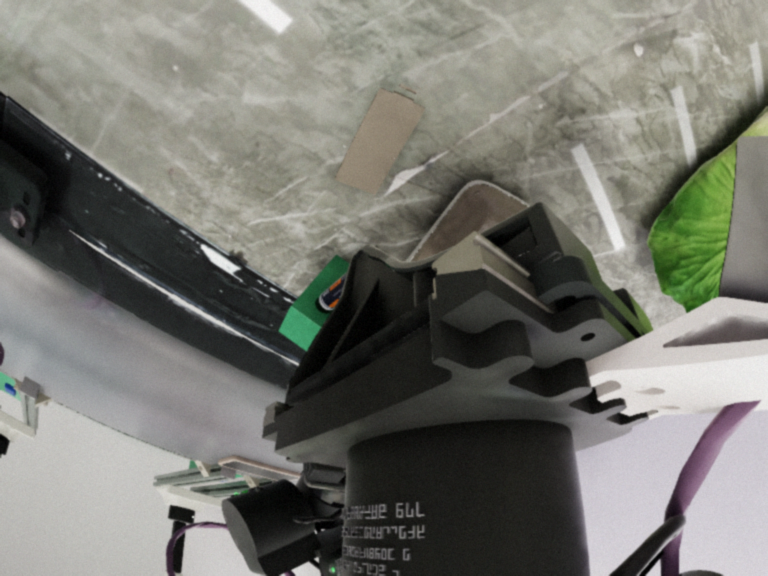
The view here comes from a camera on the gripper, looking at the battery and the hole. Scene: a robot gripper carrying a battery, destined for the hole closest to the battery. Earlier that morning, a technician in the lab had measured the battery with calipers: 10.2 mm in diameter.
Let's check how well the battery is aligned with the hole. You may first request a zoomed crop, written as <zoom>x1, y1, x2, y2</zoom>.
<zoom>270, 250, 370, 350</zoom>
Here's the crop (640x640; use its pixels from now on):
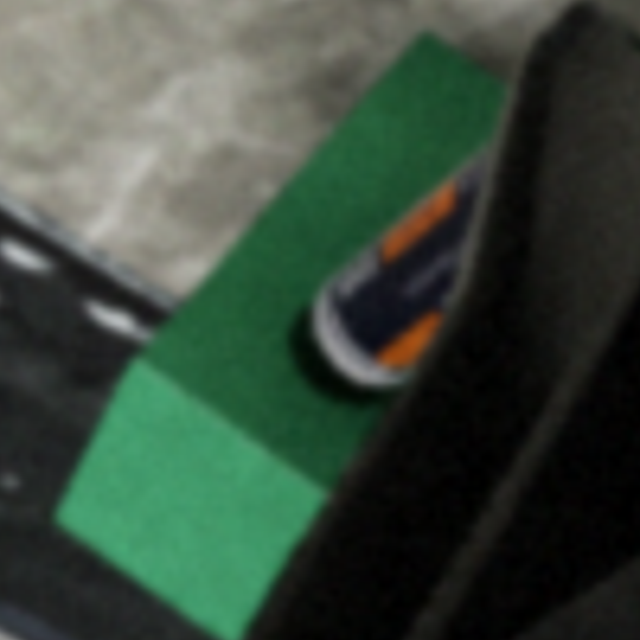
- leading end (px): (364, 331)
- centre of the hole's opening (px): (349, 352)
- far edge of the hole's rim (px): (374, 311)
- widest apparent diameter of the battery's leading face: 123 px
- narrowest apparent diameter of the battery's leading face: 93 px
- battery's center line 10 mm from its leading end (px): (427, 280)
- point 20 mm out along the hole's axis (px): (440, 207)
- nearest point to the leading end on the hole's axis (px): (360, 334)
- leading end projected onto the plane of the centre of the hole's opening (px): (353, 349)
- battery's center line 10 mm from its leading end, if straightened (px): (409, 260)
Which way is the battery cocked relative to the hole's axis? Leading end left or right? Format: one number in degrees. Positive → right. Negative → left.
-12.1
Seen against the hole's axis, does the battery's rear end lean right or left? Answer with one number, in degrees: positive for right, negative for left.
12.1
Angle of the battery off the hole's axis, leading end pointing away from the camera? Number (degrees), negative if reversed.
3.2
